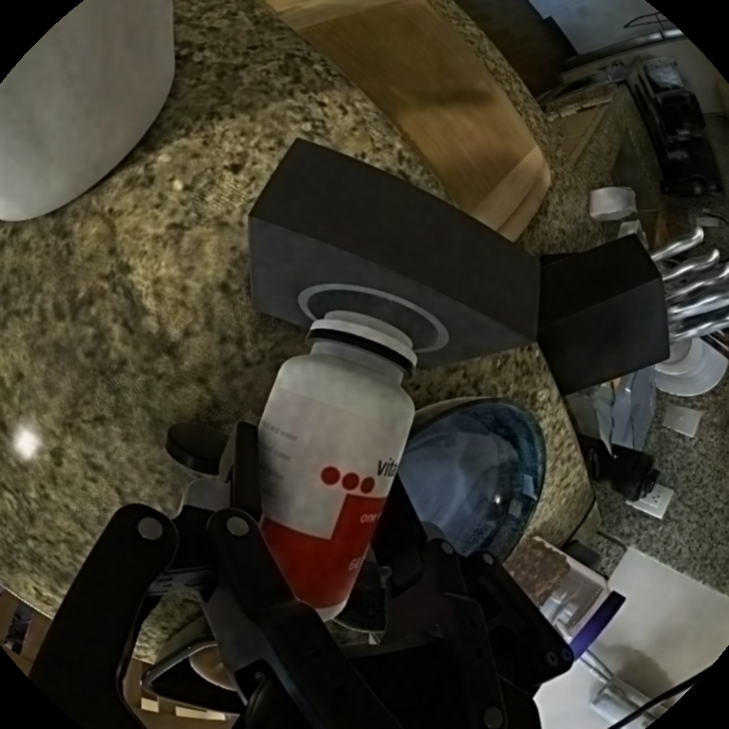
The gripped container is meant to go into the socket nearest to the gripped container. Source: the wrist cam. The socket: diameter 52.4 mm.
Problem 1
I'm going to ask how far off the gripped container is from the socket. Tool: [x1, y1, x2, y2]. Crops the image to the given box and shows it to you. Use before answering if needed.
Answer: [140, 160, 570, 590]
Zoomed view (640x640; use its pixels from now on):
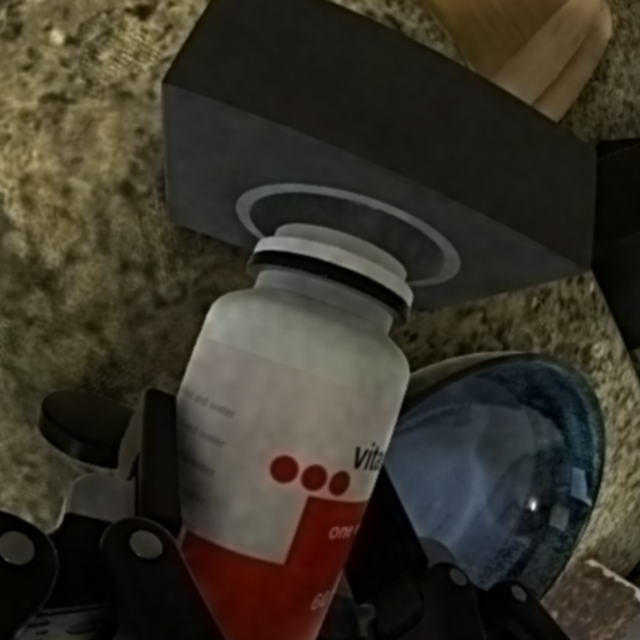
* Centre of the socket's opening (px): (345, 243)
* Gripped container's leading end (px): (340, 256)
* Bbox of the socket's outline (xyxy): [249, 192, 446, 281]
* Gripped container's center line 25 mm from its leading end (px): (306, 351)
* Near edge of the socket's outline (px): (358, 202)
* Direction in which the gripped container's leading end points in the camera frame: [0.32, -0.93, 0.20]
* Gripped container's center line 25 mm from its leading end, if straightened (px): (312, 353)
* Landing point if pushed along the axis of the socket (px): (345, 237)
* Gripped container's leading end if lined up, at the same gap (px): (340, 261)

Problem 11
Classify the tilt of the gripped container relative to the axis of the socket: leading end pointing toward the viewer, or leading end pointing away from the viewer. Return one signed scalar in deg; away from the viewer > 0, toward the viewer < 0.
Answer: -1

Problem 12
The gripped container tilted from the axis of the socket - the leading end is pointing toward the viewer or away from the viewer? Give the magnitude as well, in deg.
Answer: 1 degree toward

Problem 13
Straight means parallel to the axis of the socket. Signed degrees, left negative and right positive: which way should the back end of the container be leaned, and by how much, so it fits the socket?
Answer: +3°

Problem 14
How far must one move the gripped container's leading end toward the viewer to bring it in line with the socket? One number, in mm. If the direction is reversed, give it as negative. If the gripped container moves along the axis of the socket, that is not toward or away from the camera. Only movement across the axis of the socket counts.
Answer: -3.9

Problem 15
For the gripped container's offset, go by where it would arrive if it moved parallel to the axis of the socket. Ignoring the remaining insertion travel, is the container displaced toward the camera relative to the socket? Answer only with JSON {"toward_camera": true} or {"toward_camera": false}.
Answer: {"toward_camera": true}
